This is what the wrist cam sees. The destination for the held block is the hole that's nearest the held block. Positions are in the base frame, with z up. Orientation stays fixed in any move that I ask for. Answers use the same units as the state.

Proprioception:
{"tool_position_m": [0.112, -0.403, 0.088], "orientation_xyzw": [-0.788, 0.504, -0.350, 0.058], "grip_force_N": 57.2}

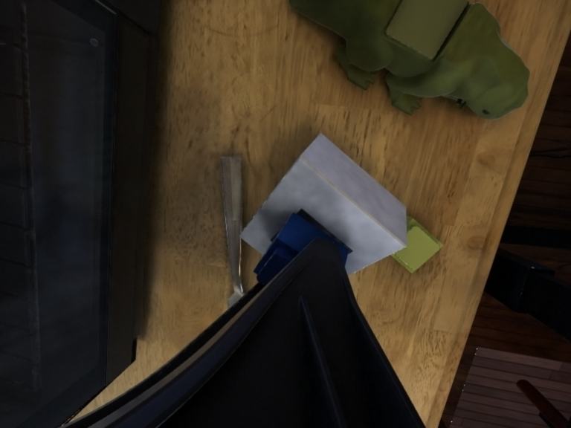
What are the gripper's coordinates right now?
[0.112, -0.403, 0.088]
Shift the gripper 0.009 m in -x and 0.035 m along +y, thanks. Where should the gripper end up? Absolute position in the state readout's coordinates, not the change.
[0.103, -0.368, 0.088]
